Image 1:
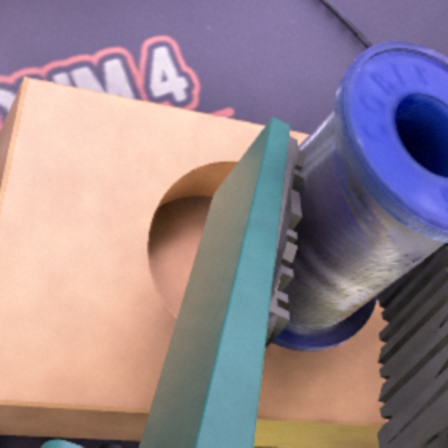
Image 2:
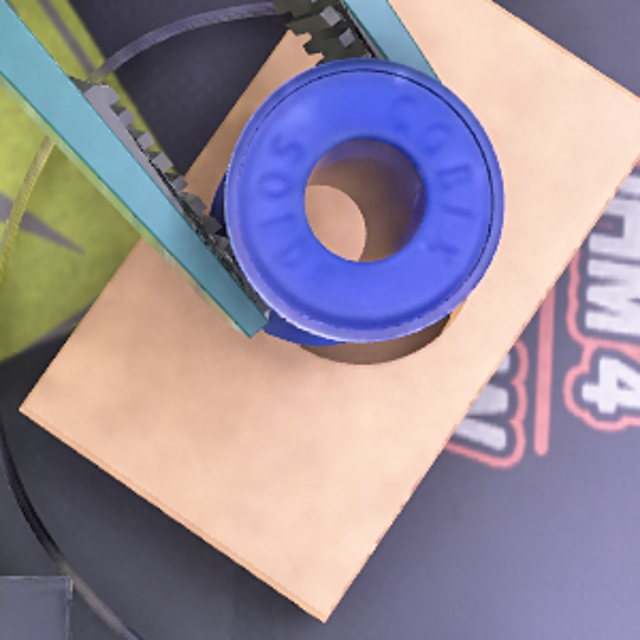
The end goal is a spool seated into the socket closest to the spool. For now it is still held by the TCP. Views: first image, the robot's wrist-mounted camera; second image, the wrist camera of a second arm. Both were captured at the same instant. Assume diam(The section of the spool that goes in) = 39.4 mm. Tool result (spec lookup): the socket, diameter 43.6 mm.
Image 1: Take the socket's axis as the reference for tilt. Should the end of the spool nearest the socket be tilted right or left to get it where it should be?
right
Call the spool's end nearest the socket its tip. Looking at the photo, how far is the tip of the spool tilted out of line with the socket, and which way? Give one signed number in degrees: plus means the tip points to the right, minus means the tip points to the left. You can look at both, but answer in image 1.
-4°
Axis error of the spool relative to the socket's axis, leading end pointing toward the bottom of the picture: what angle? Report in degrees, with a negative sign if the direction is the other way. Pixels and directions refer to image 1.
8
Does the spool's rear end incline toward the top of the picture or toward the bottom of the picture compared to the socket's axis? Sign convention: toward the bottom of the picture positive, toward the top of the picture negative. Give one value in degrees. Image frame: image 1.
-8
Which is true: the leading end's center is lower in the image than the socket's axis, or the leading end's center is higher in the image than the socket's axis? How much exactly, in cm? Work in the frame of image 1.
Lower, 0.7 cm
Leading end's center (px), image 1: x=295, y=260
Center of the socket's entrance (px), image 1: x=240, y=250
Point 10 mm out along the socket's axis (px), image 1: x=257, y=235
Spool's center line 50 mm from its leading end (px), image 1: x=428, y=138
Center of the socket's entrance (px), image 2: x=361, y=248
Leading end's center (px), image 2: x=318, y=233
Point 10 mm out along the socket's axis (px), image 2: x=366, y=236
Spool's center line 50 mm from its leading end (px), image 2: x=365, y=204
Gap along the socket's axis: 1.7 cm
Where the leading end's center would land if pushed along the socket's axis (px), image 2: x=312, y=253
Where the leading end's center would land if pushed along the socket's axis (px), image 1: x=263, y=283
